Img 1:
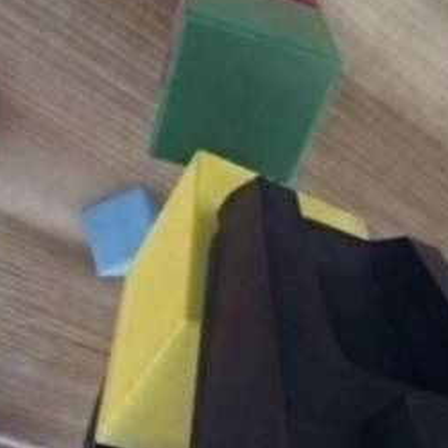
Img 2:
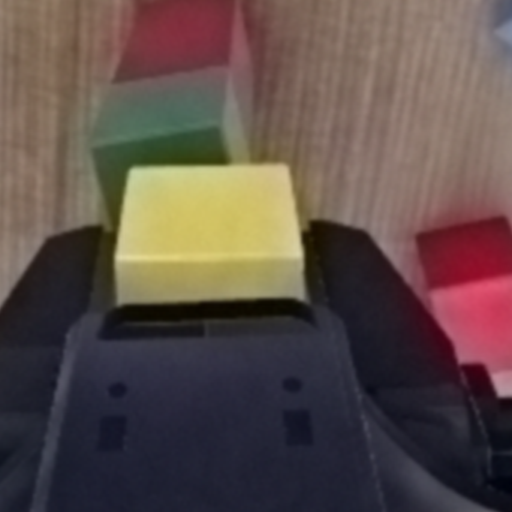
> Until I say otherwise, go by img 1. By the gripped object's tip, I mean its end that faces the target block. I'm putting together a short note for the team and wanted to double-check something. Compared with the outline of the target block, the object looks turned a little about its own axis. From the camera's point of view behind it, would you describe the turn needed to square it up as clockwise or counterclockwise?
Counterclockwise
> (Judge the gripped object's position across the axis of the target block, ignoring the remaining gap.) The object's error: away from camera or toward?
Away from the camera.
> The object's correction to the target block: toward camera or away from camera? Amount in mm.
Toward camera, 11.6 mm.
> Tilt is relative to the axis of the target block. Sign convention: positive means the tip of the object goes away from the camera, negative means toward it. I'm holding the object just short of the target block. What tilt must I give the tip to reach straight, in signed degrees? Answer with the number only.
4.1
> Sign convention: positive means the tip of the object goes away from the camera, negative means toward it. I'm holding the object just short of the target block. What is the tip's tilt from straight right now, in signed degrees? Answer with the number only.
-4.1
